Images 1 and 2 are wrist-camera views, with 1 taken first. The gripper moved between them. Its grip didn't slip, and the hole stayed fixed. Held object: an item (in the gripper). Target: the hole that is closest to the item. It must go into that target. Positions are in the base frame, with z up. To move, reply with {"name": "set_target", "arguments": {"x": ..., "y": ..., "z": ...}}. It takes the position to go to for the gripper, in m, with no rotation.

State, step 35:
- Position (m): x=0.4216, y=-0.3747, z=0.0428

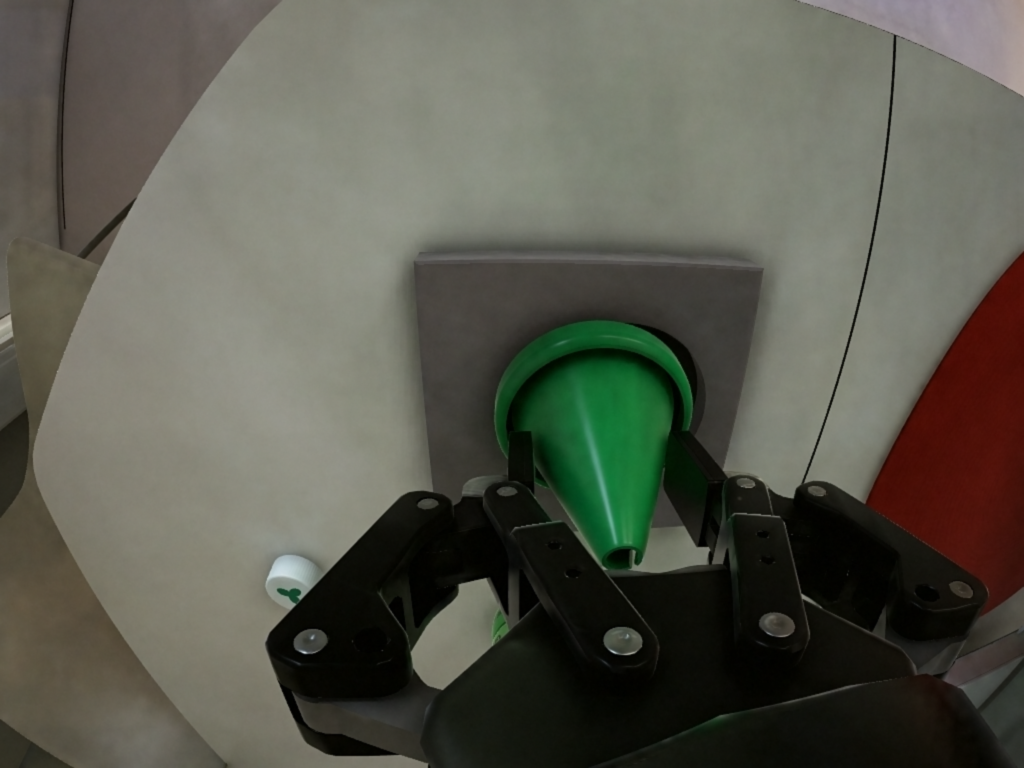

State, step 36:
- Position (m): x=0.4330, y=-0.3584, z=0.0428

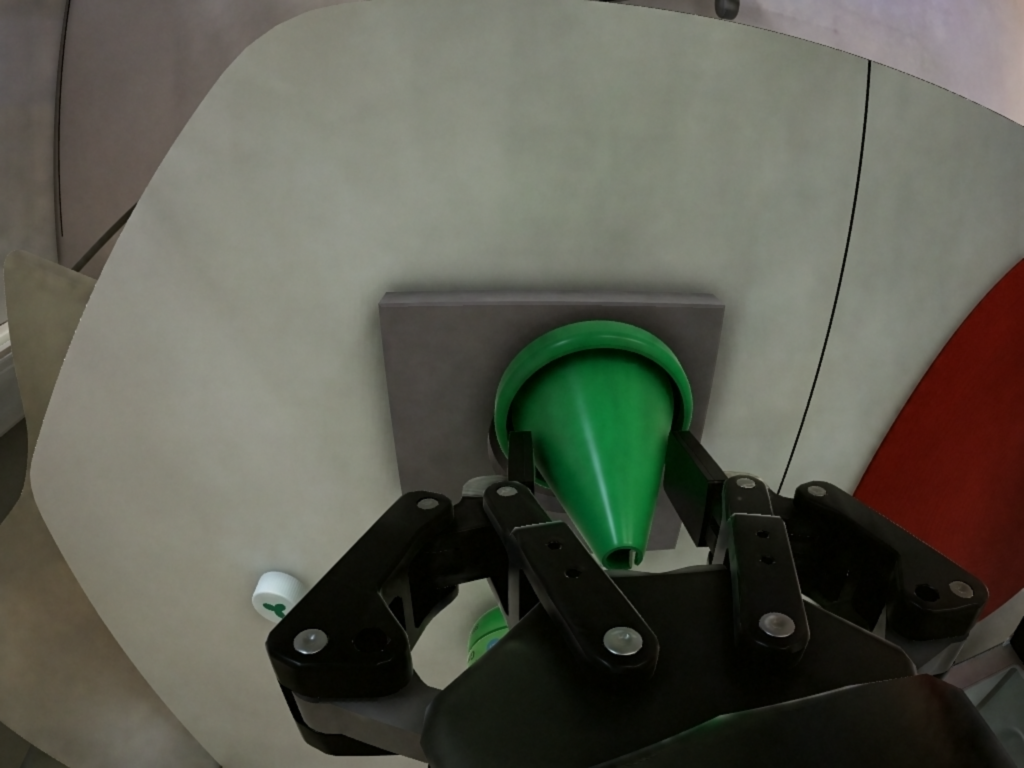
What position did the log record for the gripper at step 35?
x=0.4216, y=-0.3747, z=0.0428
